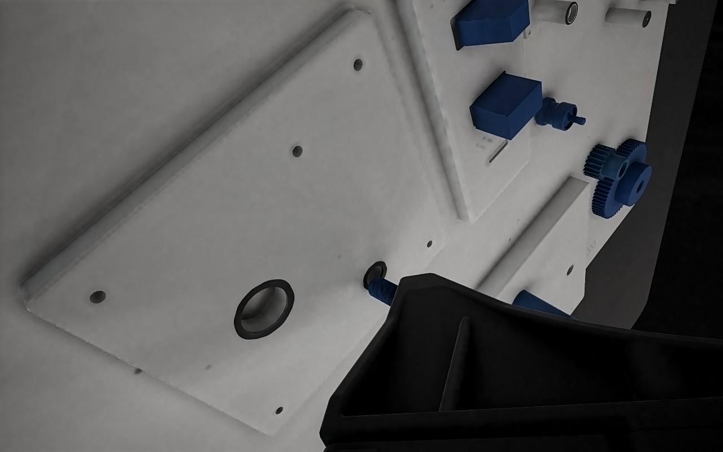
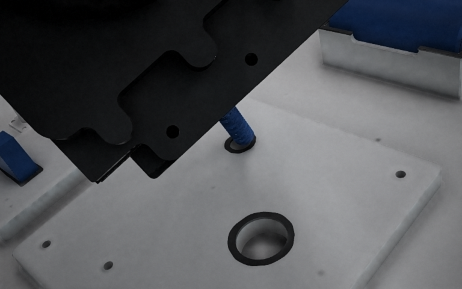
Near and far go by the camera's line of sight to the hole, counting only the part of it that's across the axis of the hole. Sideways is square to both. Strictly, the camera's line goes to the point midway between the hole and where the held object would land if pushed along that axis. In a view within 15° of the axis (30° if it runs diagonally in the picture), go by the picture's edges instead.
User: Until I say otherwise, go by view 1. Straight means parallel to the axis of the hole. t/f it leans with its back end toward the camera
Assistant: true

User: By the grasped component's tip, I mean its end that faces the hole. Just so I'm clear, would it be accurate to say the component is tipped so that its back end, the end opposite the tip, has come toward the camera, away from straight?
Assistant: Yes

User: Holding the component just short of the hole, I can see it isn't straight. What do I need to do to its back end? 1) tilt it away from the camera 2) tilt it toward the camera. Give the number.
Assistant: 1

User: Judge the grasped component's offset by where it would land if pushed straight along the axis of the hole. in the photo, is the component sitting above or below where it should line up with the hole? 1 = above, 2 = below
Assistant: 2

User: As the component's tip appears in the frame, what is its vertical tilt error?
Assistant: Tip tilted down

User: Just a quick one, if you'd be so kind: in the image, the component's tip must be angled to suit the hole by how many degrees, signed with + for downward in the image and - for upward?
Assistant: -6°

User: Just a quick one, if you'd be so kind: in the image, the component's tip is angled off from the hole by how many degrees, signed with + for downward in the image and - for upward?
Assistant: +6°
